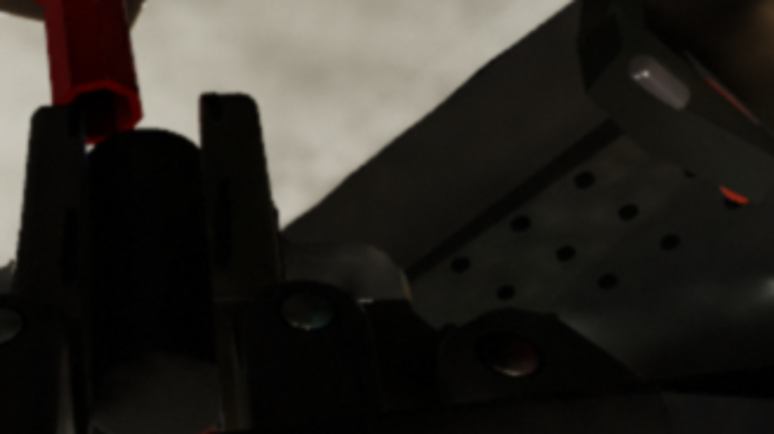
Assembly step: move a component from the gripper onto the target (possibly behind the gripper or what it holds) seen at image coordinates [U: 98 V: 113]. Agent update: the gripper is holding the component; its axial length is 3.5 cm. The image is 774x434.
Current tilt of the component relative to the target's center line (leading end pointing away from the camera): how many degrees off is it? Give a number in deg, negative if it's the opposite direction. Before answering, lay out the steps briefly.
If it were straight, the component would be seen about 47° from end-on
It's seen about 46° from end-on
Its back end leans 47 - 46 = 1° closer to the camera, so its leading end points farther from the camera
So: +1

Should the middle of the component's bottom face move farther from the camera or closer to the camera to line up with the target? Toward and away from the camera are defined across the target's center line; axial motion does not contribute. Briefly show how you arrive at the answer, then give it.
Leading end at [143, 173], target at [98, 113]
Gap along the axis ≈ 15.3 mm
Pushed straight on, it lands at [131, 93]
Its miss has a component of 15.7 px closer to the camera
Scale that way ≈ 5.24 px/mm
Offset = 15.7 / 5.24 = 3.0 mm
So: Farther

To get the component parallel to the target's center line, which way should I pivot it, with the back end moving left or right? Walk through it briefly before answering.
Leading end at [143, 173]
30 mm back along its center line: [157, 364]
If it were straight, that would be at [173, 366]
The difference has a component of 15.2 px left
At about 8.91 px/mm, that's 15.2 / 8.91 = 1.7 mm
Its back end leans asin(1.7 / 30) = 3° that way, so its leading end points right
So: Right

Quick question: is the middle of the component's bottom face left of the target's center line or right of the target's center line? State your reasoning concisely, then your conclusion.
Leading end at [143, 173], target at [98, 113]
Gap along the axis ≈ 15.3 mm
Pushed straight on, it lands at [131, 93]
Its miss has a component of 35.2 px right
Scale that way ≈ 7.26 px/mm
Offset = 35.2 / 7.26 = 4.8 mm
So: Right

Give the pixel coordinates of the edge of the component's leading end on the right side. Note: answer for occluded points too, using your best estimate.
[208, 166]

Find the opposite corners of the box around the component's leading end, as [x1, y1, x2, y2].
[77, 125, 208, 218]

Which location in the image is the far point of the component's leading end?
[149, 218]

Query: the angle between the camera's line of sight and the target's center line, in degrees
44 degrees

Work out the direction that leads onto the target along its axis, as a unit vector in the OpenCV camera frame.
[-0.13, -0.66, 0.74]

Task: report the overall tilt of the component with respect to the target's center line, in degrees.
4 degrees
